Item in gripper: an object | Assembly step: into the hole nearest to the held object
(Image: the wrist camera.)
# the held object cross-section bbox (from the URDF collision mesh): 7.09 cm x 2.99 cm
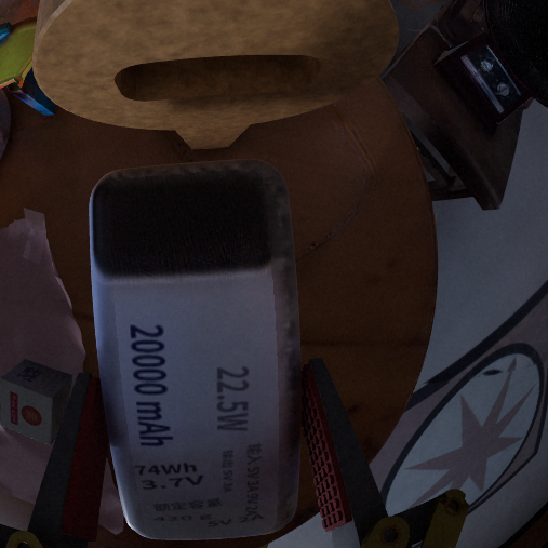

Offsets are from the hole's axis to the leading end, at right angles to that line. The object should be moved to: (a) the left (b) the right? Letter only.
b
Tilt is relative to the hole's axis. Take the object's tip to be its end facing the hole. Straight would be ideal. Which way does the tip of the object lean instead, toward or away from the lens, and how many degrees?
Away from the lens, 8°
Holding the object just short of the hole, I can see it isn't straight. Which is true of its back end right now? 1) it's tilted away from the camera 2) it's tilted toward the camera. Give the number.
2
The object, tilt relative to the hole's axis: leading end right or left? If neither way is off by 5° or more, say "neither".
neither
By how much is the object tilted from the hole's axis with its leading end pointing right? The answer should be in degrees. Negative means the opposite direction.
1
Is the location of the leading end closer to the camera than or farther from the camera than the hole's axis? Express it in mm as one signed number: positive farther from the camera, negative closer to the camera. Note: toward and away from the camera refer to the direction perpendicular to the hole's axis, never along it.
13.2
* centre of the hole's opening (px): [219, 77]
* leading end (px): [186, 169]
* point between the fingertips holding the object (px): [200, 376]
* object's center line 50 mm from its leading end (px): [195, 306]
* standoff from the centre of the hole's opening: 29.7 mm
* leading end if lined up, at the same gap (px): [229, 158]
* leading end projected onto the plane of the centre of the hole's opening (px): [179, 96]
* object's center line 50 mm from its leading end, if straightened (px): [197, 302]
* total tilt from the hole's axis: 8°
